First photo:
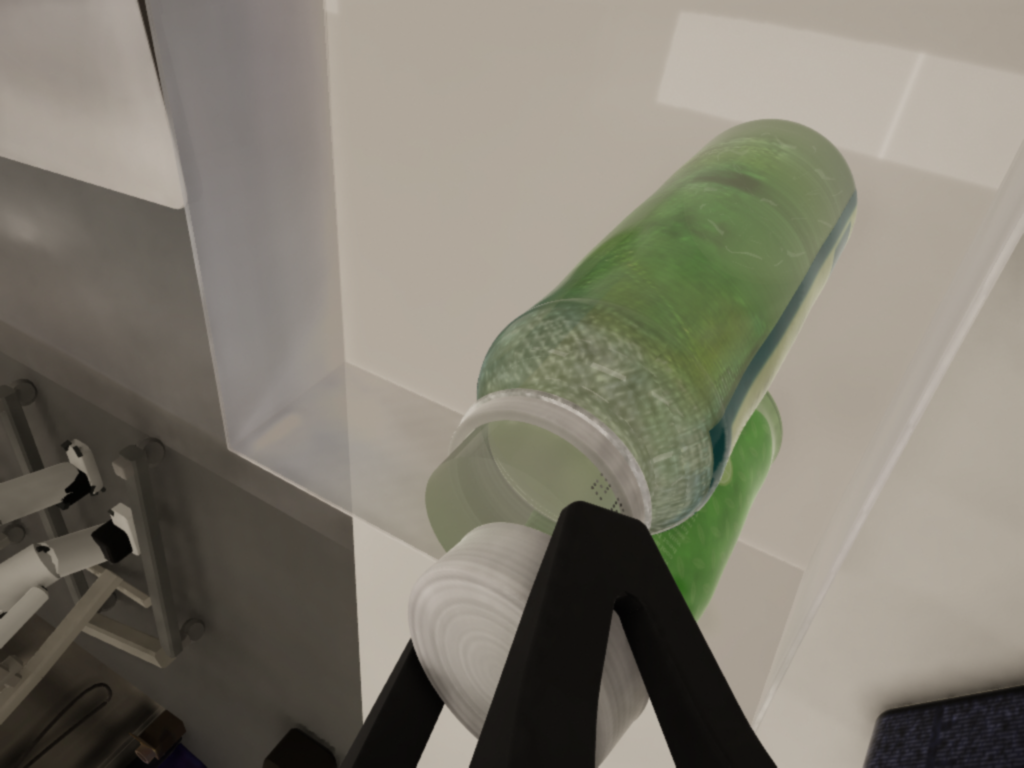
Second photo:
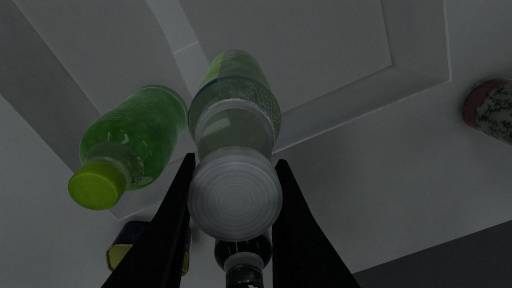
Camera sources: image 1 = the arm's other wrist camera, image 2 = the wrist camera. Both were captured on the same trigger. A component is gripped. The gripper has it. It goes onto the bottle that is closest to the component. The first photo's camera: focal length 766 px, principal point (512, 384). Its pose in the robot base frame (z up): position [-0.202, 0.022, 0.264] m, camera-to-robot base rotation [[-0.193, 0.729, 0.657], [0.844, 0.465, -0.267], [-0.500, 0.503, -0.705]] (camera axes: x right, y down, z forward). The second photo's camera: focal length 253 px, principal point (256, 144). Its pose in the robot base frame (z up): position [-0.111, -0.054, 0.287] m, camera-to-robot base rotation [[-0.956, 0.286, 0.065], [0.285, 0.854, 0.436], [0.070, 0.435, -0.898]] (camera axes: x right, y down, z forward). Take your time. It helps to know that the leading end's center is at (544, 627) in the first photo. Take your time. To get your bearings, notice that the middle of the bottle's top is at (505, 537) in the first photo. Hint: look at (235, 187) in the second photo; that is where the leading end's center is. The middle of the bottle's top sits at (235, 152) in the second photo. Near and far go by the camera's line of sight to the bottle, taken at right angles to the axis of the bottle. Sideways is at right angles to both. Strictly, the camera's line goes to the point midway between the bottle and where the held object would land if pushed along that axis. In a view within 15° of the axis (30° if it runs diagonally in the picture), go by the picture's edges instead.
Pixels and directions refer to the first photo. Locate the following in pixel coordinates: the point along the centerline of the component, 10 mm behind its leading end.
(507, 665)
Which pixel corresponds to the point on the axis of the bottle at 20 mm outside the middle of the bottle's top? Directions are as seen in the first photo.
(441, 619)
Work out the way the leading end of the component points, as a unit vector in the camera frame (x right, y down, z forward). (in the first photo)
[0.61, -0.38, 0.70]
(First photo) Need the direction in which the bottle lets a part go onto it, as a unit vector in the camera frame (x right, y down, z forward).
[0.50, -0.50, 0.70]
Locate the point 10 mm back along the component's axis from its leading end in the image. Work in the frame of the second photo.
(235, 198)
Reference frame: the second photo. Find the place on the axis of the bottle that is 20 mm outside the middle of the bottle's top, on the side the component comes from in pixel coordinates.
(235, 175)
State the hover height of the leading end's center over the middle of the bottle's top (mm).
8 mm
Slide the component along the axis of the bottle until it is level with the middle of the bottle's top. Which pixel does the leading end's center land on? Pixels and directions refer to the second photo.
(235, 178)
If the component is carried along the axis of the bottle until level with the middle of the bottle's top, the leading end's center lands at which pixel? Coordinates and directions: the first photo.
(566, 593)
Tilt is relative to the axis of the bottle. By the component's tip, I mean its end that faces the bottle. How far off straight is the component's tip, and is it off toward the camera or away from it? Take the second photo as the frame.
9°, away from the camera
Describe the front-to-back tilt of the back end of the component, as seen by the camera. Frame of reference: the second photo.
Leaning toward the camera
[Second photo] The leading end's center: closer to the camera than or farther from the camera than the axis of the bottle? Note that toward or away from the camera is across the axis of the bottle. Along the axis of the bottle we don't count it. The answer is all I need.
farther
